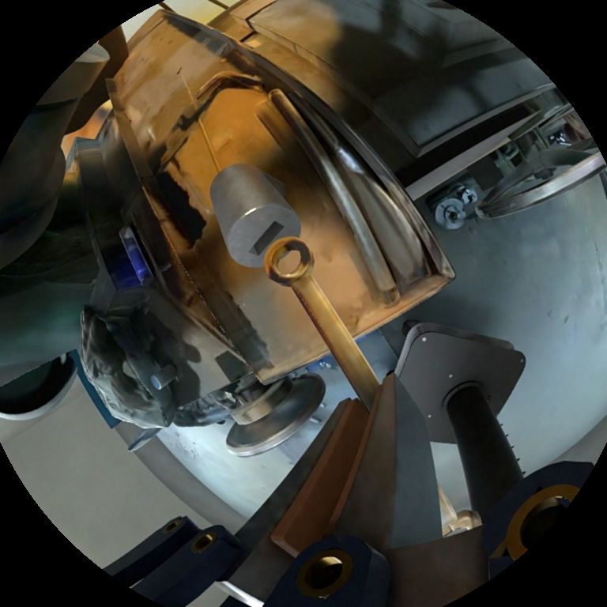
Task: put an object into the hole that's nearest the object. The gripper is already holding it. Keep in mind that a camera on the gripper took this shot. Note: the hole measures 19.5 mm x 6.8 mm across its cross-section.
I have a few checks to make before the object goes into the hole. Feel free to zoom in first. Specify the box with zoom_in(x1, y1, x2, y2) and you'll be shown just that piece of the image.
zoom_in(140, 150, 410, 420)
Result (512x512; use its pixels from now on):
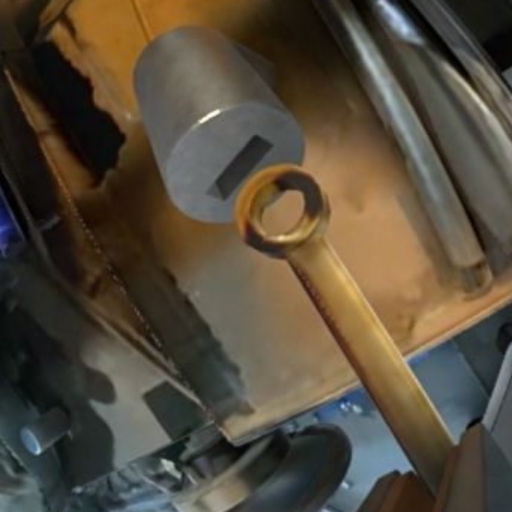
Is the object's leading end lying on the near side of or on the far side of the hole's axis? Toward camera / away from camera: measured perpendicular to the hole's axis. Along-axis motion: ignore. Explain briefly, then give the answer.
Leading end at (261, 179), hole at (238, 169)
Gap along the axis ≈ 12.7 mm
Pushed straight in, it lands at (241, 147)
Its miss has a component of 17.8 px to the near side
Scale that way ≈ 3.1 px/mm
Offset = 17.8 / 3.1 = 5.7 mm
So: near side
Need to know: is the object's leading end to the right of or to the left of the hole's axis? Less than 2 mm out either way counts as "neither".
right
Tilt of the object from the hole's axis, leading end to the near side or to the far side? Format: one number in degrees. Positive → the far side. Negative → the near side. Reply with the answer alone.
-11
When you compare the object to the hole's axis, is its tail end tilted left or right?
right
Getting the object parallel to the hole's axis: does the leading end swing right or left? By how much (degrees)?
right, 2°
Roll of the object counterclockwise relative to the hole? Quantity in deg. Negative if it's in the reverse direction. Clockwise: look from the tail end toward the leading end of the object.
-14
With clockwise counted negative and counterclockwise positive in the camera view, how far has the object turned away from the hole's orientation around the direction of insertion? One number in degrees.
-14°
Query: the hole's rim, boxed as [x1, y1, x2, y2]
[204, 133, 274, 201]
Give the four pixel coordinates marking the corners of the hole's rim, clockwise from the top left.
(255, 133), (274, 145), (224, 201), (204, 193)
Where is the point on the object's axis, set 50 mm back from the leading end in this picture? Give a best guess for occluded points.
(392, 385)
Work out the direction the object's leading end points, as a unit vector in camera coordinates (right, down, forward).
[-0.50, -0.81, 0.31]
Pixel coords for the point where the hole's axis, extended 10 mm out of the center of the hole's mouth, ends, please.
(253, 194)
